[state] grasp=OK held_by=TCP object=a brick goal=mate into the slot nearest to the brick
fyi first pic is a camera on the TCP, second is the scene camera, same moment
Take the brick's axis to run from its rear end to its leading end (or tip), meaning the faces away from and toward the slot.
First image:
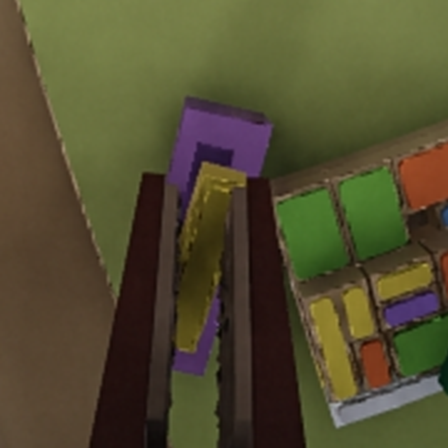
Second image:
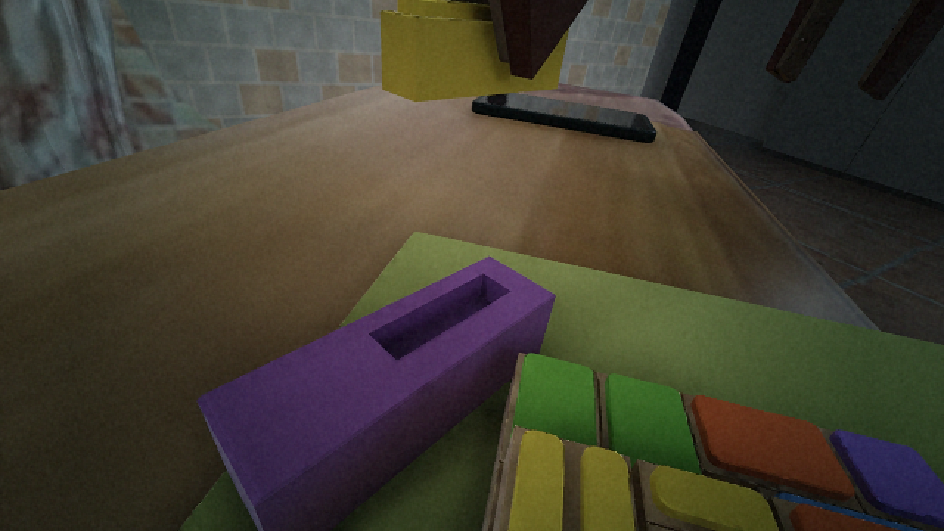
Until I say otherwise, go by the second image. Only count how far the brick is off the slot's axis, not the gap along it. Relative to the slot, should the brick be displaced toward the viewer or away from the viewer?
Toward the viewer
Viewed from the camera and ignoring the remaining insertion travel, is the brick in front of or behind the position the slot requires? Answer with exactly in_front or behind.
behind
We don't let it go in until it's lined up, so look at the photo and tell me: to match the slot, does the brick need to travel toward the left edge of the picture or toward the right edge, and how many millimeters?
Toward the left edge, 2 mm
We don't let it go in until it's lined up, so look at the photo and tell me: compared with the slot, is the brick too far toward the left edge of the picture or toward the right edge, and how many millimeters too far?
Toward the right edge, 2 mm
